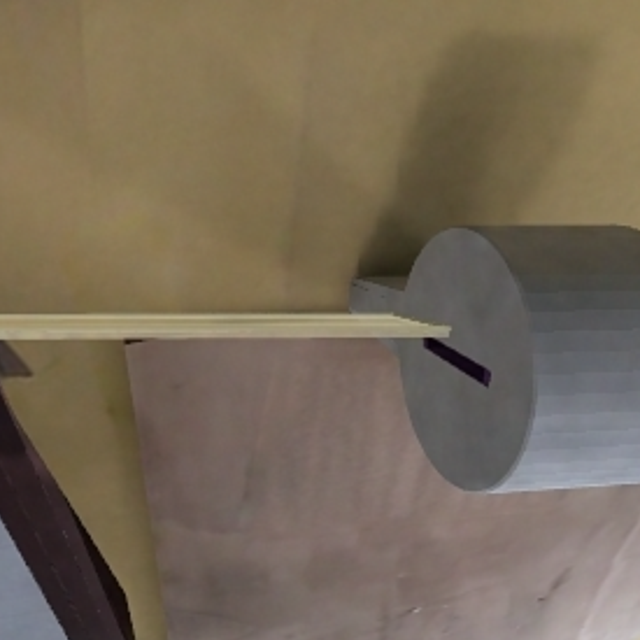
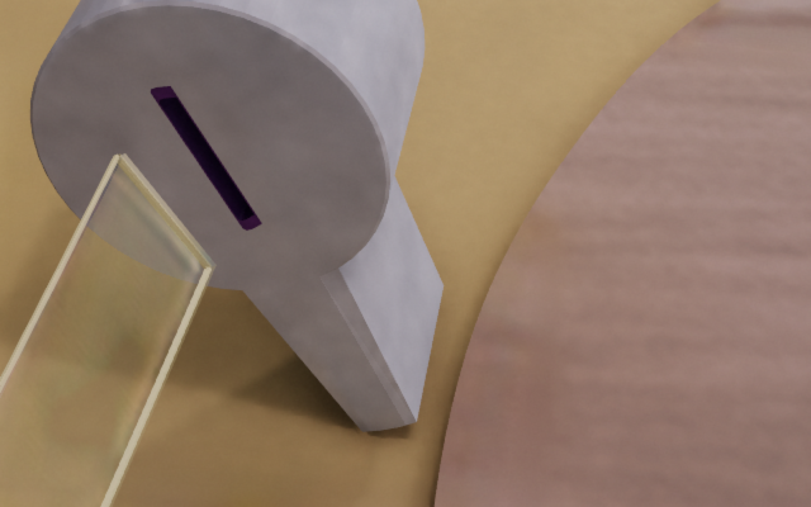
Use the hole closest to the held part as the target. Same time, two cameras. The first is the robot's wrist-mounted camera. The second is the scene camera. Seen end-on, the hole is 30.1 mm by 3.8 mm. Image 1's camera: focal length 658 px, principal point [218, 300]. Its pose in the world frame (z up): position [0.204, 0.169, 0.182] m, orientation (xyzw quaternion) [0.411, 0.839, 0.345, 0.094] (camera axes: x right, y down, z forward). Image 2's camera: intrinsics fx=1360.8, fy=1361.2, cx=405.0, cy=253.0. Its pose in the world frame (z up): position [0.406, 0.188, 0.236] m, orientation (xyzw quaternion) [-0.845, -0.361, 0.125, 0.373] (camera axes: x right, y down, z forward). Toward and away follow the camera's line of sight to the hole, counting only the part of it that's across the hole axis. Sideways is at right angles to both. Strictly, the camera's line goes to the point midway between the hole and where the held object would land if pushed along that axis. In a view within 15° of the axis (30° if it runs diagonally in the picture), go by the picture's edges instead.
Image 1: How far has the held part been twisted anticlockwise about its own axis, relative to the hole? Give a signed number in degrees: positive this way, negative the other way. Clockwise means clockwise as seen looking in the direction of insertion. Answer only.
7

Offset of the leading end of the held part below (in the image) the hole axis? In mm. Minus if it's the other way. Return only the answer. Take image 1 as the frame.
-8.8

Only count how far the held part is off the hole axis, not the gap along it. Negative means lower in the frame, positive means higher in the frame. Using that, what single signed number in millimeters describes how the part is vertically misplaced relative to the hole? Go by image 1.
+8.8 mm
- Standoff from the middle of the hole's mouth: 7.2 mm
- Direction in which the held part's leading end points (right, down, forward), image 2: [0.19, -0.67, 0.72]
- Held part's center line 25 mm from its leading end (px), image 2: [122, 301]

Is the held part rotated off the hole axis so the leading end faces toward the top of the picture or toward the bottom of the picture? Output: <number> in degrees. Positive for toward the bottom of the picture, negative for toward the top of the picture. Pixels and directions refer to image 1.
1
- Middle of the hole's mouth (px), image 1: [453, 357]
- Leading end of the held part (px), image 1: [424, 324]
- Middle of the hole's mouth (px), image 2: [208, 160]
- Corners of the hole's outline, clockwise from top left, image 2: [157, 100], [175, 95], [255, 216], [239, 221]
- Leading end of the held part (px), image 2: [167, 207]
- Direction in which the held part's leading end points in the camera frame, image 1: [0.99, 0.00, 0.17]
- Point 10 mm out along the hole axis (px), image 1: [416, 358]
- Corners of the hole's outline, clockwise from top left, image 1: [427, 335], [485, 368], [483, 383], [426, 347]
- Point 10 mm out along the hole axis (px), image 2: [193, 195]
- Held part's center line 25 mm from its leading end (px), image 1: [332, 324]

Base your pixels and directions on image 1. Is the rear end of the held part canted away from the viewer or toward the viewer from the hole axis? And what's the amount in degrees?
Toward, 1 degree
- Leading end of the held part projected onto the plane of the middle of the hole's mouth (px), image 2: [178, 182]
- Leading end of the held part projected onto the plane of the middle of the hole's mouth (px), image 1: [450, 323]

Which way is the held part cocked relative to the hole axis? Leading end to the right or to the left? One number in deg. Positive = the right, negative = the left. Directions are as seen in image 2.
1
